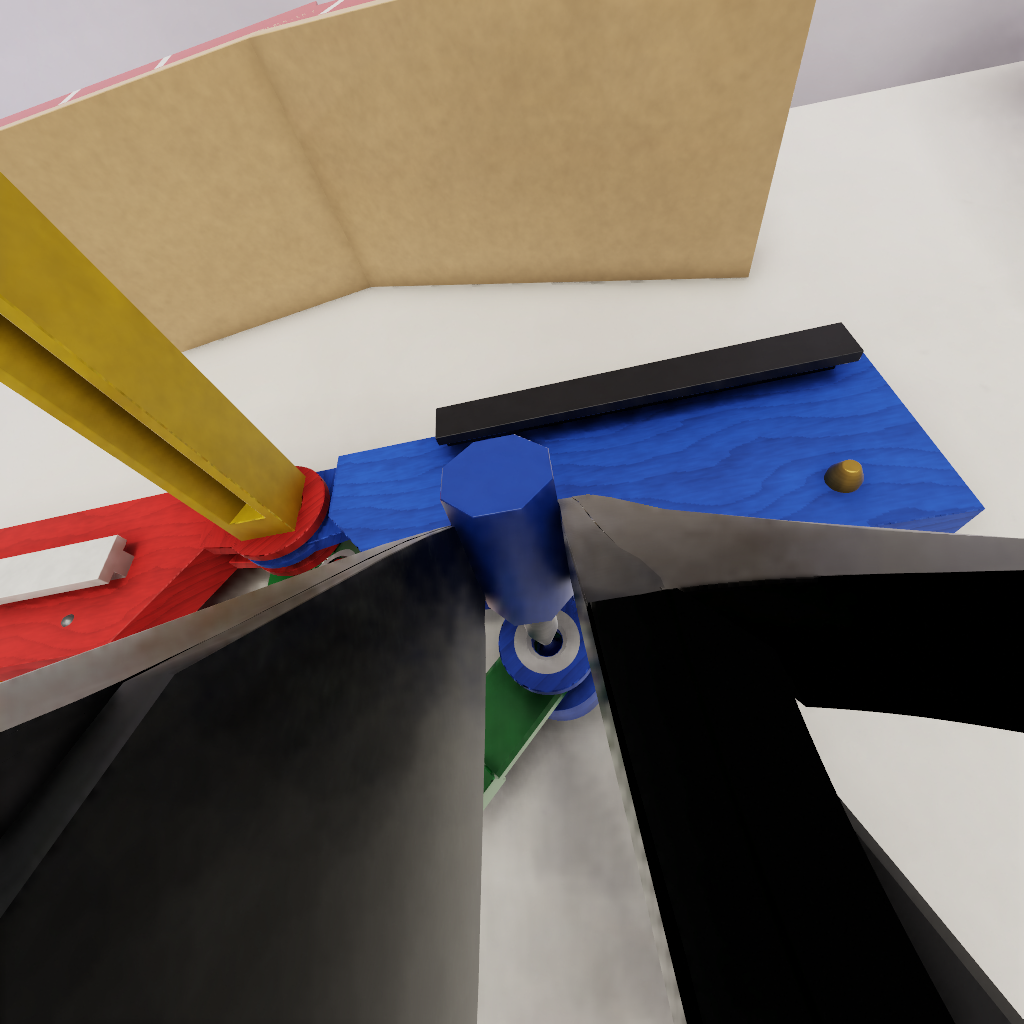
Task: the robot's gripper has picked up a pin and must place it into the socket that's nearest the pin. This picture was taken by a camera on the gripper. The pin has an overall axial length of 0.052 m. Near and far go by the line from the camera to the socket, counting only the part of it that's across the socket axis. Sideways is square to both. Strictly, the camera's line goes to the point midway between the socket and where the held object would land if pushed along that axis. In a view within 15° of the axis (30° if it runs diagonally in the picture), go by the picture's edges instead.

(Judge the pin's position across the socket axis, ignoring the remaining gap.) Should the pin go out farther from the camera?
Yes
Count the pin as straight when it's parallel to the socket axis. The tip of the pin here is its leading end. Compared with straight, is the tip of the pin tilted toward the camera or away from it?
The tip is tilted 9.1° toward the camera.
